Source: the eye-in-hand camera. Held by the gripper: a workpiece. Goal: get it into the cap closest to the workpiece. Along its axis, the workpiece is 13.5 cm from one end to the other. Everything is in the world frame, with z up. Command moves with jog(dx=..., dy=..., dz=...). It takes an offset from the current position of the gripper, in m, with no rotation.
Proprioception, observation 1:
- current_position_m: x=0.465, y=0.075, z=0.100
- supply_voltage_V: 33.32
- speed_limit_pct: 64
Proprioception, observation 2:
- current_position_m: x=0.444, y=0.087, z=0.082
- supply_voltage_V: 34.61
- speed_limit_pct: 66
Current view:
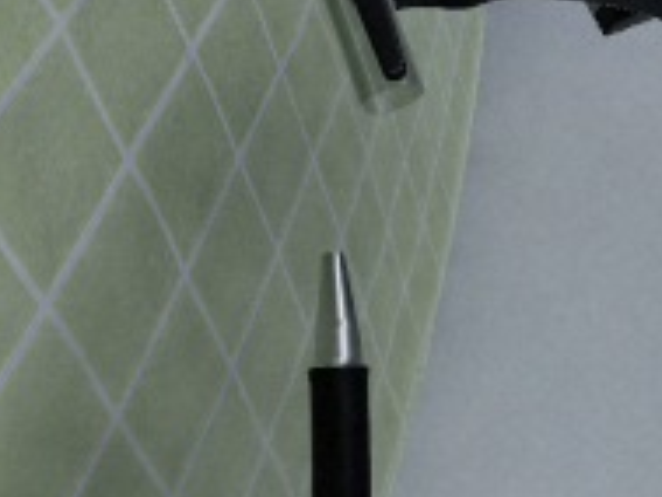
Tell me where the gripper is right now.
x=0.444, y=0.087, z=0.082
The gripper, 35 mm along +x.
jog(dx=0.035, dy=0.000, dz=0.000)
